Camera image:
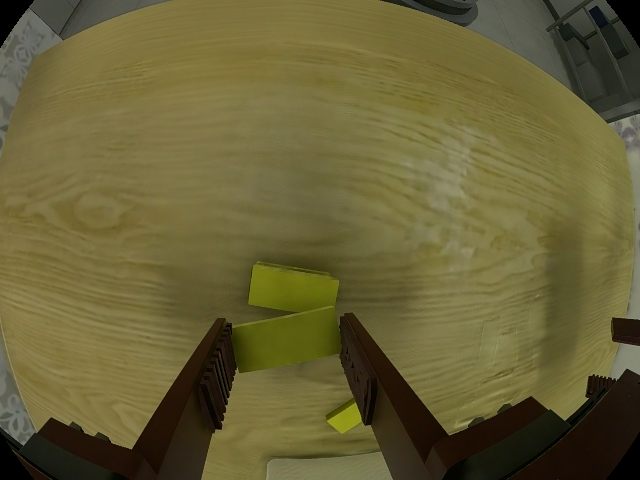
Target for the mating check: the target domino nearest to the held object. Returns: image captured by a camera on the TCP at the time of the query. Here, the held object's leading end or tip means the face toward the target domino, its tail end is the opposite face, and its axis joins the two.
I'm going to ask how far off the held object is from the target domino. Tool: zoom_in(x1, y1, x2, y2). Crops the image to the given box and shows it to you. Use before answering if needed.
zoom_in(210, 230, 400, 420)
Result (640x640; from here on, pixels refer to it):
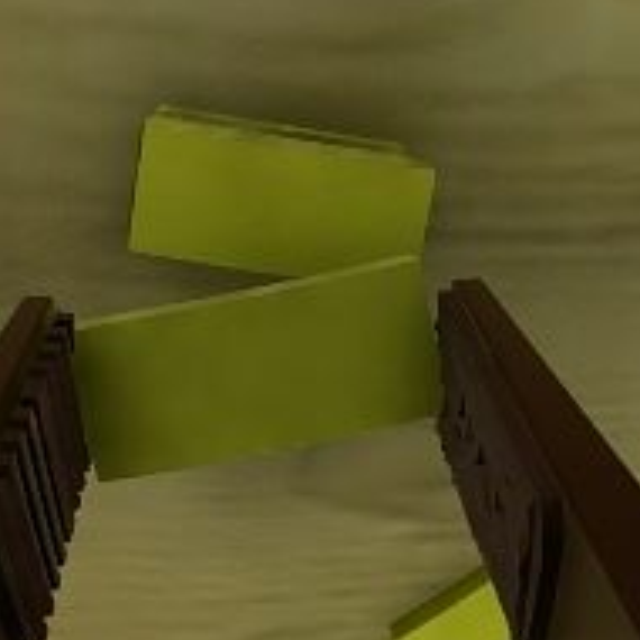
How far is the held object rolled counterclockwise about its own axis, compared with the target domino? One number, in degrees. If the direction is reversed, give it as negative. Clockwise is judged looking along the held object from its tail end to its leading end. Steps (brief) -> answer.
Across its leading end, its midline runs from x=88, y=395 to x=425, y=326
Matched to the target domino, that would run from x=84, y=334 to x=427, y=386
So it's rolled about 21° counterclockwise
So: 21
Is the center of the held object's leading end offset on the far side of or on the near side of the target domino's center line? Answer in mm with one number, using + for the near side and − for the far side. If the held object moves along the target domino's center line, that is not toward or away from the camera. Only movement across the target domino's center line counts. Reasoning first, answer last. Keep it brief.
Leading end at x=255, y=364, target domino at x=281, y=212
Gap along the axis ≈ 24.4 mm
Pushed straight on, it lands at x=258, y=305
Its miss has a component of 94.1 px to the far side
Scale that way ≈ 6.18 px/mm
Offset = 94.1 / 6.18 = 15.2 mm
So: -15.2
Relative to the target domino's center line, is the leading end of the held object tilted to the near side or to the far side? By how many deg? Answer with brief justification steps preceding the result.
If it were straight, the held object would be seen about 23° from end-on
It's seen about 13° from end-on
Its tail end leans 23 - 13 = 10° to the near side, so its leading end points to the far side
So: 10° to the far side
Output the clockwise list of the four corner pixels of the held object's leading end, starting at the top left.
x=70, y=322, x=409, y=253, x=440, y=396, x=108, y=465
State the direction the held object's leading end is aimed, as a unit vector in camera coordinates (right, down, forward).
[-0.11, 0.15, 0.98]
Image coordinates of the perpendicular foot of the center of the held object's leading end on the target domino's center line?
x=282, y=254
